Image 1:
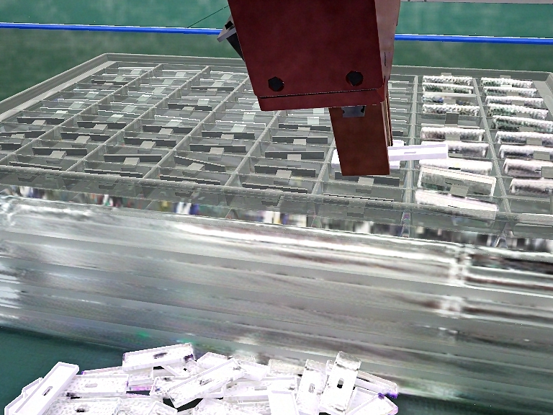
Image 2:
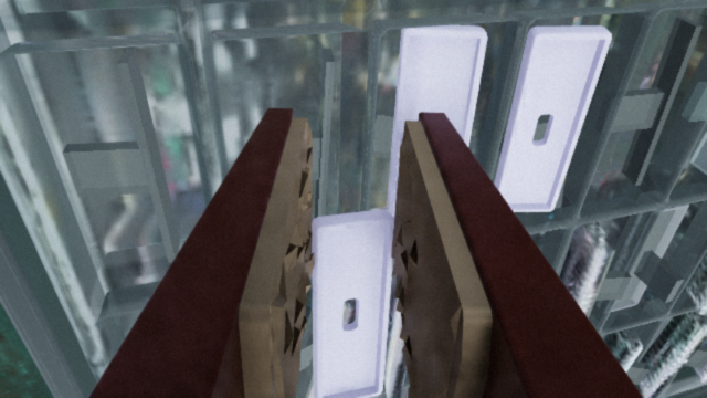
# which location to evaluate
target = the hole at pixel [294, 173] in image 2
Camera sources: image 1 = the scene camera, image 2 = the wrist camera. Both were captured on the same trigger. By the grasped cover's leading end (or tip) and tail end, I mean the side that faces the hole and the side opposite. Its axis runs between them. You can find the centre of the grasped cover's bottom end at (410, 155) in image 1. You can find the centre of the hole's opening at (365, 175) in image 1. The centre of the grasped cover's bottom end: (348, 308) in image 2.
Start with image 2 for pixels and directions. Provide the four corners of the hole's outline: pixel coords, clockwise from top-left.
(201, 42), (368, 30), (357, 260), (237, 283)
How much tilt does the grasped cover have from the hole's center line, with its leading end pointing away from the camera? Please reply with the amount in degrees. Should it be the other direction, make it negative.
9
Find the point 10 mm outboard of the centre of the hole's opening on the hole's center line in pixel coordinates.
(310, 213)
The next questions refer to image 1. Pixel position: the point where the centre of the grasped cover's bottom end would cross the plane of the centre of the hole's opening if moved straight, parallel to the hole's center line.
(408, 173)
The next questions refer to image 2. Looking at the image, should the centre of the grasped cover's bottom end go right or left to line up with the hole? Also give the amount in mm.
0 mm
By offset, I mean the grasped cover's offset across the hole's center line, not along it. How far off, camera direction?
22 mm too far from the camera.
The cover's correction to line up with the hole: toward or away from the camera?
Toward
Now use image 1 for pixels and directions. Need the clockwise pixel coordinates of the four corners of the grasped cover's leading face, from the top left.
(375, 153), (448, 148), (447, 158), (372, 162)
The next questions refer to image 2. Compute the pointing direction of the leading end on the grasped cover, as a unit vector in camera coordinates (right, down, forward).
[-0.28, -0.44, 0.85]
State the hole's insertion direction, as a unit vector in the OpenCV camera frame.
[-0.30, -0.58, 0.76]
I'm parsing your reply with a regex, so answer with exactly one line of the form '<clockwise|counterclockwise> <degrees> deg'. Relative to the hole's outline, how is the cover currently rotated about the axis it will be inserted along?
clockwise 3 deg
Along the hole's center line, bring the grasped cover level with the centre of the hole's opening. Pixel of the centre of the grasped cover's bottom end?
(332, 267)
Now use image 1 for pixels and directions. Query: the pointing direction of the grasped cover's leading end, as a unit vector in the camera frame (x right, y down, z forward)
[0.18, 0.88, 0.45]
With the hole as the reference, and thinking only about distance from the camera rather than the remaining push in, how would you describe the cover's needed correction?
Closer to the camera
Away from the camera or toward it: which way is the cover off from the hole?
away
